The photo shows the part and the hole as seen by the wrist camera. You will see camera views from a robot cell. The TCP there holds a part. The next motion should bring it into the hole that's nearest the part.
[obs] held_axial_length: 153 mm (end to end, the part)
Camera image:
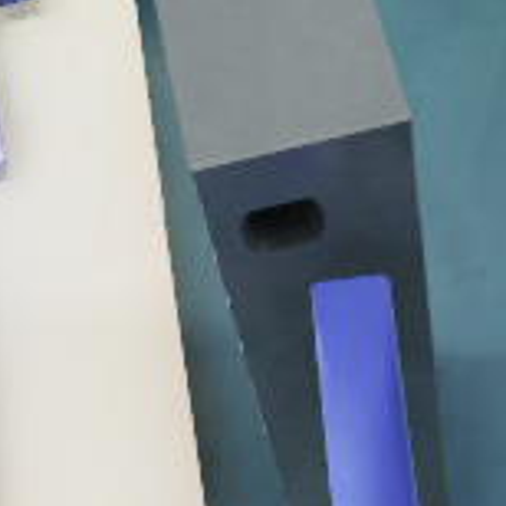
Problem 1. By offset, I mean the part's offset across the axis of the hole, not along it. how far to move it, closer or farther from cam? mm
closer, 3 mm
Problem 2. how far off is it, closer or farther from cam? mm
farther, 3 mm
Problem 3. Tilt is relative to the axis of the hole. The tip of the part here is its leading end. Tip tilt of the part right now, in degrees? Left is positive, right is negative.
-7°
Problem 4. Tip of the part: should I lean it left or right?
Left.
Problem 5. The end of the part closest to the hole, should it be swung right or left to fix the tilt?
It should be swung left.
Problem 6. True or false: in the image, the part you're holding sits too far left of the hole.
False
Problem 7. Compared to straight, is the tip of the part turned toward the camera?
Yes
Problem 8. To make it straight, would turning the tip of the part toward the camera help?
No
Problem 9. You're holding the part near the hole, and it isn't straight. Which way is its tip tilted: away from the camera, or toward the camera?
toward
